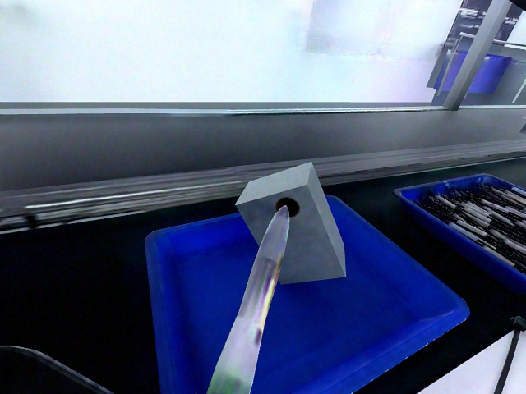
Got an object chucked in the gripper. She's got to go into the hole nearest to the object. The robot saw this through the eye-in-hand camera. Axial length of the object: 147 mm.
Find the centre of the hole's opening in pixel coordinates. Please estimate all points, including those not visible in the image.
[287, 207]

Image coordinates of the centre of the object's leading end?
[285, 206]

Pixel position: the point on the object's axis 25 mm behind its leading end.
[279, 227]

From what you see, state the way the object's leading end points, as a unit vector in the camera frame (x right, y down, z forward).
[0.24, -0.49, 0.84]

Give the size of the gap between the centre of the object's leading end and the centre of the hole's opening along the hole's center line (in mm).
3

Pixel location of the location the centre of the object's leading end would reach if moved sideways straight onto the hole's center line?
[287, 210]

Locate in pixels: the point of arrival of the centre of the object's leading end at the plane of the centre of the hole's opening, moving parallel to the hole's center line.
[286, 204]

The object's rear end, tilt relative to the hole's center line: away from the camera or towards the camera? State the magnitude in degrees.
1 deg towards

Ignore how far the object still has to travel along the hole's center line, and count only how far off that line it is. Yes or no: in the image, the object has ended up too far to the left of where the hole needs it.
Yes

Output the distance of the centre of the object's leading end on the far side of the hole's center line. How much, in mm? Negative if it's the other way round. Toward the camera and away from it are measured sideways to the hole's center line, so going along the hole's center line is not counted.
-3
